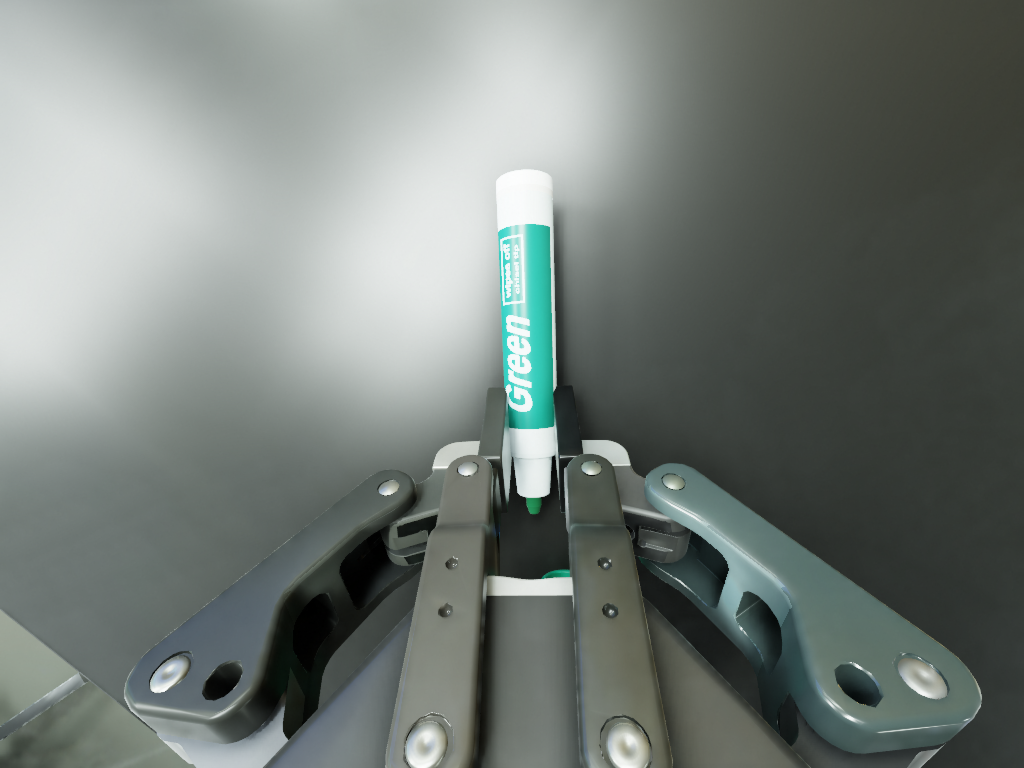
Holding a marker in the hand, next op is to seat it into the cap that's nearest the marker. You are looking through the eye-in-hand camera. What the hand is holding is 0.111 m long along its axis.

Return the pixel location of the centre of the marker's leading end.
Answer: (534, 513)
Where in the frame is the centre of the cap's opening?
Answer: (563, 579)
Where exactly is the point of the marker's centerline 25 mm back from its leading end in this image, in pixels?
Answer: (532, 441)
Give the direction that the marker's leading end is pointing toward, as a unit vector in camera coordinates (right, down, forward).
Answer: [0.03, 1.00, 0.06]
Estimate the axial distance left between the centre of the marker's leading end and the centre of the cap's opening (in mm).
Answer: 25 mm
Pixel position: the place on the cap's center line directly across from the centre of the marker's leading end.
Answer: (560, 510)
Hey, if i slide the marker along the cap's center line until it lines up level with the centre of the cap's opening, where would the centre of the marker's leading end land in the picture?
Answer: (537, 583)
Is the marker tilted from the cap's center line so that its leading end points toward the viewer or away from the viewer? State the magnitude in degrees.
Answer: Away, 1 degree
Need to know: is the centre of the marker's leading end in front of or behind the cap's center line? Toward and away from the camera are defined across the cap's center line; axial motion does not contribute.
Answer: In front
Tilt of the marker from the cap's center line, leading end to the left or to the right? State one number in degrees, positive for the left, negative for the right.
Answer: 1
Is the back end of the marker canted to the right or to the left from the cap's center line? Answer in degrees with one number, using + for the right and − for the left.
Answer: 1
